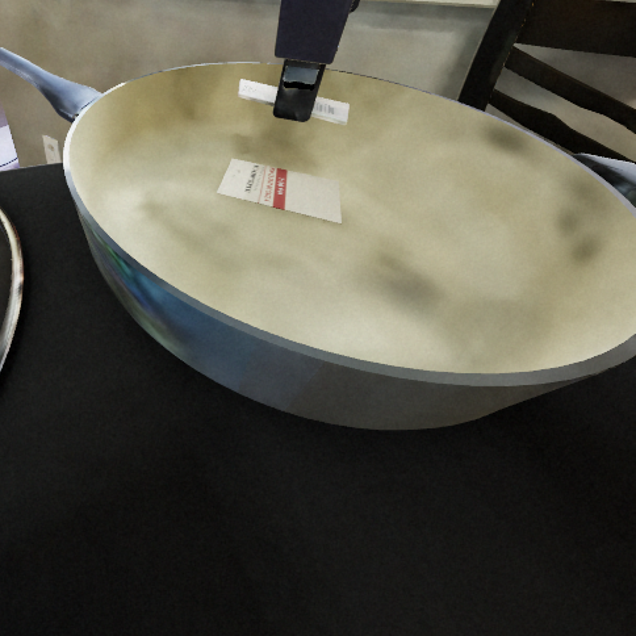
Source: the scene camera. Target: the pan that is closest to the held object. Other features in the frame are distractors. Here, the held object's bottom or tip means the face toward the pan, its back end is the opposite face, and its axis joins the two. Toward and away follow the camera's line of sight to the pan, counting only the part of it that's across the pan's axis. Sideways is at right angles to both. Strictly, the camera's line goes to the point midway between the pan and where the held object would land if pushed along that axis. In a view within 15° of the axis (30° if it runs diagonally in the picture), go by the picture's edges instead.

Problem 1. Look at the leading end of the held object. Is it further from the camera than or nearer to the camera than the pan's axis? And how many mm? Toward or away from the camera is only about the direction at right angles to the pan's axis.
further, 28 mm

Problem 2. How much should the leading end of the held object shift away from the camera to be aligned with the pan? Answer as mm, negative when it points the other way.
-28

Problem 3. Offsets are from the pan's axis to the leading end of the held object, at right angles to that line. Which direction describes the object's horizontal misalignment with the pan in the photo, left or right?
Left

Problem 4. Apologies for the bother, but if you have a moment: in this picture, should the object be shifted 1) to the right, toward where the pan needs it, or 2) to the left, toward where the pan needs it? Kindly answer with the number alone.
1

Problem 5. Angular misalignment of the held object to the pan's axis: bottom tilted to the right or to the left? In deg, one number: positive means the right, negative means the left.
-5

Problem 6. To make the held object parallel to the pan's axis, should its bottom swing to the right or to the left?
right

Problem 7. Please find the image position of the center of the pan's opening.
(289, 131)

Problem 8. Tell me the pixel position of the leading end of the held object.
(288, 101)

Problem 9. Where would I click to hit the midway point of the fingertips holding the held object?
(293, 105)

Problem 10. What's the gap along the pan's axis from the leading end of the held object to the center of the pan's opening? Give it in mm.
7 mm

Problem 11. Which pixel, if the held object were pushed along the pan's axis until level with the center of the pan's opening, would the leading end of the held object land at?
(285, 111)

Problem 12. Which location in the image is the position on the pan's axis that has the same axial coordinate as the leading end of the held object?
(292, 121)
